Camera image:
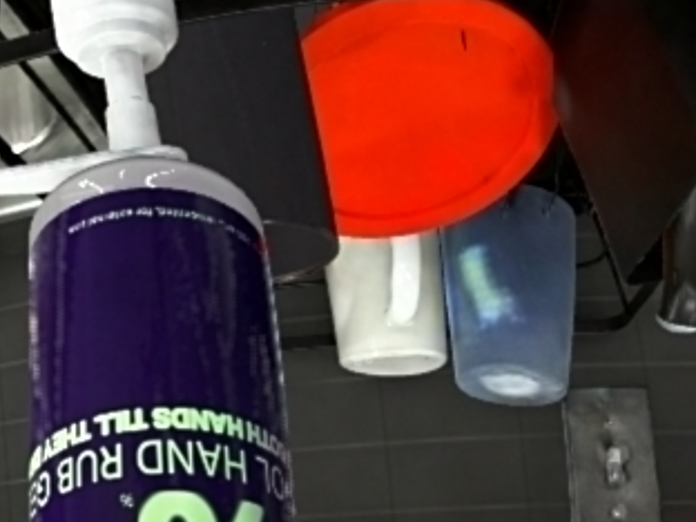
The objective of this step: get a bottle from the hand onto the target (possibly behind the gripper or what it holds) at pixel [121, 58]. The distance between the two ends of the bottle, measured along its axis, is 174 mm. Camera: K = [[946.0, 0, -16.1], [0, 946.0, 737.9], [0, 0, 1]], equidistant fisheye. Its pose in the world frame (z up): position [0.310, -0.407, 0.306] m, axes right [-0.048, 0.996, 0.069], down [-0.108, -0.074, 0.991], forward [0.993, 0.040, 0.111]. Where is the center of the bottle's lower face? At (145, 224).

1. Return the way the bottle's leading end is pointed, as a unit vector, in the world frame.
[0.28, 0.11, -0.96]
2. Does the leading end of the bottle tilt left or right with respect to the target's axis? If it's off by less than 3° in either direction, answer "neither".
neither
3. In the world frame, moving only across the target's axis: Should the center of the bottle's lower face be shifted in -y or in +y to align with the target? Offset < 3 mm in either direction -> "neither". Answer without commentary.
neither
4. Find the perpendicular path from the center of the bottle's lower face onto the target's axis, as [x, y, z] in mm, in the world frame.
[-0.5, -0.4, 0.0]
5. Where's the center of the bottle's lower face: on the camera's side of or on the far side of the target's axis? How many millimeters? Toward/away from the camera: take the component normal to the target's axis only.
far side, 0.6 mm
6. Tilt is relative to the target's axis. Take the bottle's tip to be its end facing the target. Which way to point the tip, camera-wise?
Toward the camera.
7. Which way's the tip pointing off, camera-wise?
Away from the camera.
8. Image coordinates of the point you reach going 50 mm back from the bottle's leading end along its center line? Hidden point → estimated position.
(158, 431)
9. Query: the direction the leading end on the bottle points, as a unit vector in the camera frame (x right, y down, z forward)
[0.03, -0.98, 0.17]
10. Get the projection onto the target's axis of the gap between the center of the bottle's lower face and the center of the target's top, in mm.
42.6 mm
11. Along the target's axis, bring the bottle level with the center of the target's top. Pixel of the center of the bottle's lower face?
(122, 59)
